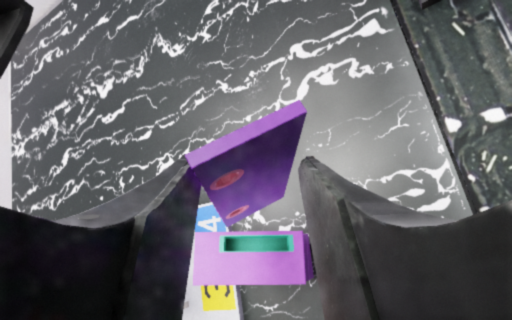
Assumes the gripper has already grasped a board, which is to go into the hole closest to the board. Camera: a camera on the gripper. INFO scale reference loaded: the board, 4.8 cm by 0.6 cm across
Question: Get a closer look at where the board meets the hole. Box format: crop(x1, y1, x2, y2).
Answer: crop(130, 90, 330, 290)
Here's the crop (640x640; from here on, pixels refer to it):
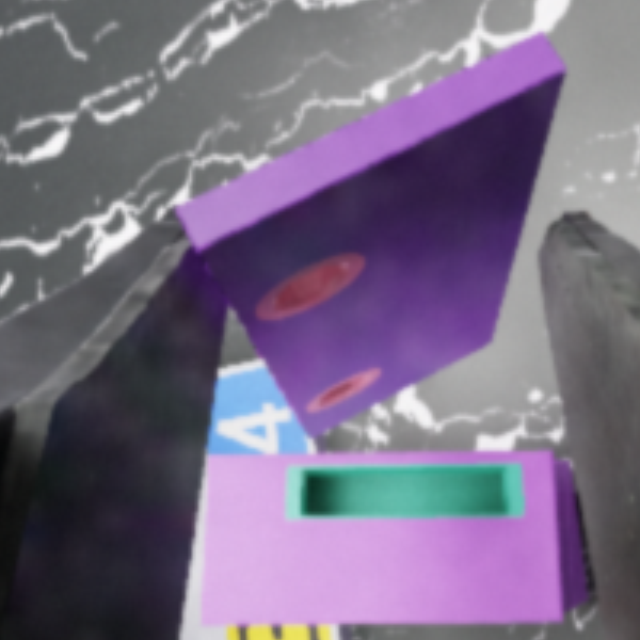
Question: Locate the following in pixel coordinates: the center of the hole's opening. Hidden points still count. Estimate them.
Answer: (404, 491)
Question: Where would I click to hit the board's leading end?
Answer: (396, 379)
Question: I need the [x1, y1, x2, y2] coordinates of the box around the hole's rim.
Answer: [300, 466, 509, 516]
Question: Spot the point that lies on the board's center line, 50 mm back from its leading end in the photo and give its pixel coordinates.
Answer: (391, 322)
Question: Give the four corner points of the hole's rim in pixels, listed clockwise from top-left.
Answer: (301, 469), (507, 466), (509, 513), (300, 516)
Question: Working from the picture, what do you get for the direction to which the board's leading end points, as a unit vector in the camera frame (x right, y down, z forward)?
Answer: [0.01, 0.36, 0.93]
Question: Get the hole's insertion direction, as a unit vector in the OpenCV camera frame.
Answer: [0.01, 0.35, 0.94]
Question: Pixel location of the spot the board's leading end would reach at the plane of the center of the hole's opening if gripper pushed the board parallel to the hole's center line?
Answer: (398, 410)
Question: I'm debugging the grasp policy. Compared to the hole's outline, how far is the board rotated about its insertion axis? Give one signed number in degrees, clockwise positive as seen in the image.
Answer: -28°
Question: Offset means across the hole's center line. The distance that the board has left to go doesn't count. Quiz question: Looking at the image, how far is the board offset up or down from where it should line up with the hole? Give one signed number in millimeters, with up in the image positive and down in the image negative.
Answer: +21.1 mm
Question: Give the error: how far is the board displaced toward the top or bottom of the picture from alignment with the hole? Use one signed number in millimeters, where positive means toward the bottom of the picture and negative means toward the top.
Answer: -21.1 mm
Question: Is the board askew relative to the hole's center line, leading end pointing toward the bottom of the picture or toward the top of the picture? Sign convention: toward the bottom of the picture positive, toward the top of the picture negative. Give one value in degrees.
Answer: 0
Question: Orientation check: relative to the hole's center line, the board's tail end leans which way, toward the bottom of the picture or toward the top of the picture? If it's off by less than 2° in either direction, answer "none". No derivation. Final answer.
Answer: none
